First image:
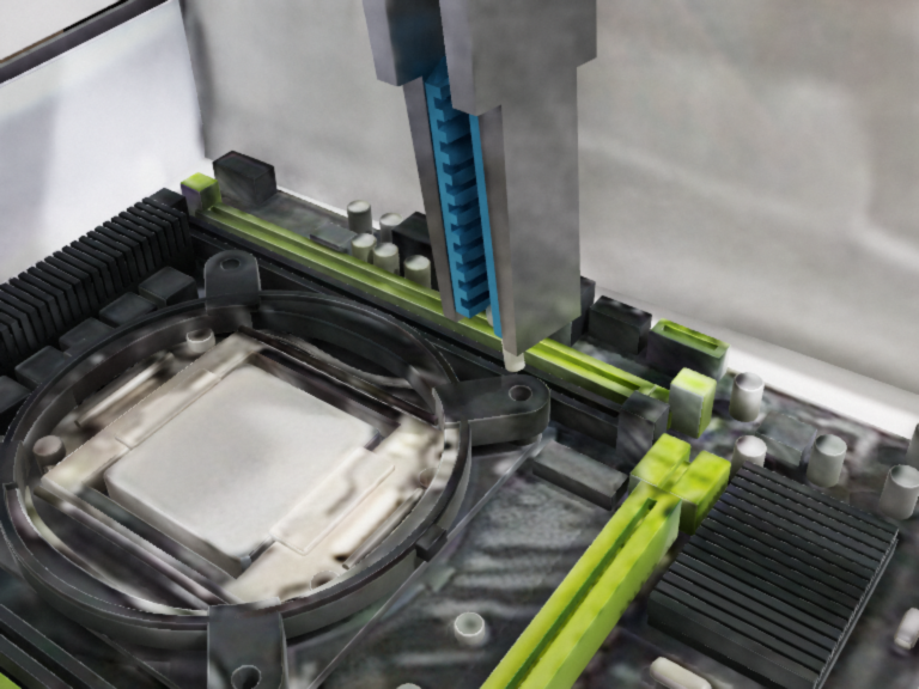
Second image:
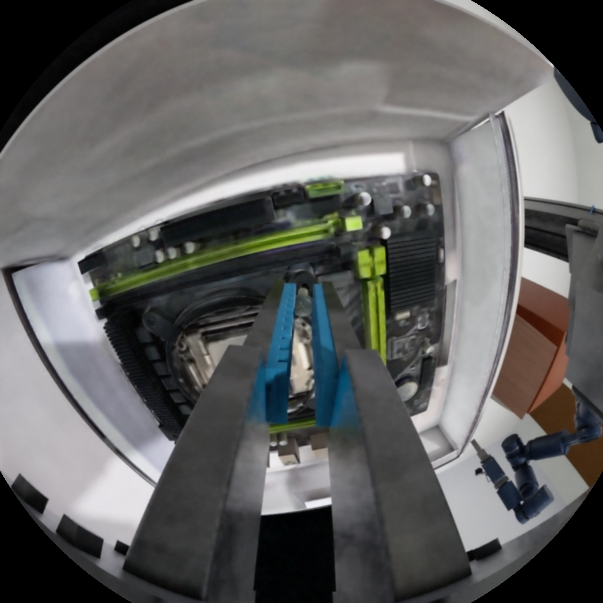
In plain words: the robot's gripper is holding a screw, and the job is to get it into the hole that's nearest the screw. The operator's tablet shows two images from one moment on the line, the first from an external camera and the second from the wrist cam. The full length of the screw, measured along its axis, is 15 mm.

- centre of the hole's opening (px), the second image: [305, 287]
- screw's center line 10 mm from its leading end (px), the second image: [302, 301]
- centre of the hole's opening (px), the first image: [520, 392]
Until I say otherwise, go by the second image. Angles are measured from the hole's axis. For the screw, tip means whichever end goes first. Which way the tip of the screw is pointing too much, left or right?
It points too much to the right.
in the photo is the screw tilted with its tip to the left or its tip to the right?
right
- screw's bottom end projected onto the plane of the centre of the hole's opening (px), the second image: [301, 287]
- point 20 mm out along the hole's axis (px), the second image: [311, 304]
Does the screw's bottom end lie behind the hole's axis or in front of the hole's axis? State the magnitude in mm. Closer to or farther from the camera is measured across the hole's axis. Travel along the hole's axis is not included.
1 mm in front
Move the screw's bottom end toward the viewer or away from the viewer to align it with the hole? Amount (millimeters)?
1 mm away
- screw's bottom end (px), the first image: [515, 367]
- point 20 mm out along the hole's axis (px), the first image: [522, 314]
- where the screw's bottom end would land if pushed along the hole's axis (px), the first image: [514, 389]
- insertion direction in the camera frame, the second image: [-0.10, -0.38, 0.92]
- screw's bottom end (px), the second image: [303, 291]
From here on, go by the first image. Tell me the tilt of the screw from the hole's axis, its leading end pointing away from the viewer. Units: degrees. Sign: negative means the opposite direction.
-3
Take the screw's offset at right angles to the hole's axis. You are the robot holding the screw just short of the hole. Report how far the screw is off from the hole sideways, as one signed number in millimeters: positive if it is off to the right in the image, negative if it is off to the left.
-1 mm
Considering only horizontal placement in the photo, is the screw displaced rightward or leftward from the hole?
It's displaced leftward.
